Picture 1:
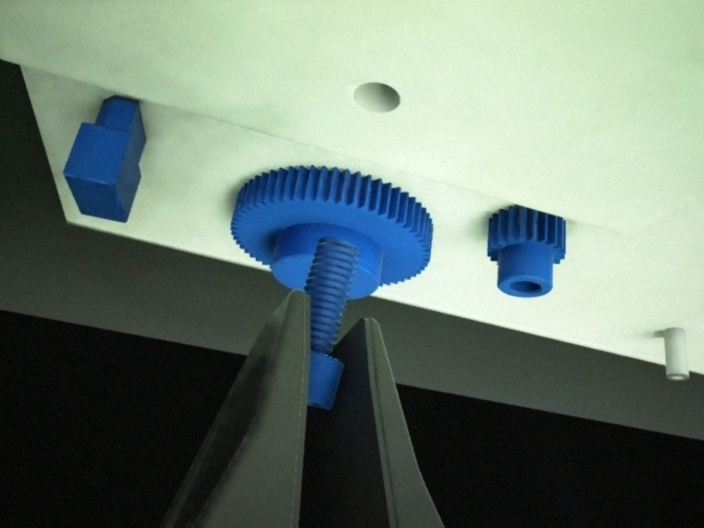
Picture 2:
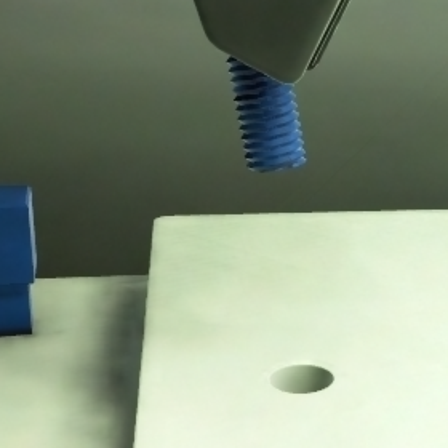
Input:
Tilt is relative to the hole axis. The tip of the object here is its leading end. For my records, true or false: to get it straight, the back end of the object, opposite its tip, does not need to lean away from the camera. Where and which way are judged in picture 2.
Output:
True
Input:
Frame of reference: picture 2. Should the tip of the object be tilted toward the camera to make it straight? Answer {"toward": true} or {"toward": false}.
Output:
{"toward": false}
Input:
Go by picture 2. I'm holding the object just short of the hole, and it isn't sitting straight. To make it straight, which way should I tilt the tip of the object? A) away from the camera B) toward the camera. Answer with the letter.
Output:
A
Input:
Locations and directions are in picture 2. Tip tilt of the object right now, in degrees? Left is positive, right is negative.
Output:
-10°
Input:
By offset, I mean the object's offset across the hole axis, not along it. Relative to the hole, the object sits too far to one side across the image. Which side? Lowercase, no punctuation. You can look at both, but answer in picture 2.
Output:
left
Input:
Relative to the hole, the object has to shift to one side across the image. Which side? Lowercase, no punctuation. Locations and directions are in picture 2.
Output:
right
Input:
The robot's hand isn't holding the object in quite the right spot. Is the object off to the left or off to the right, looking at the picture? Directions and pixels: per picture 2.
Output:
It's off to the left.
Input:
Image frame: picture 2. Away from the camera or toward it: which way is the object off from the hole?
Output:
away
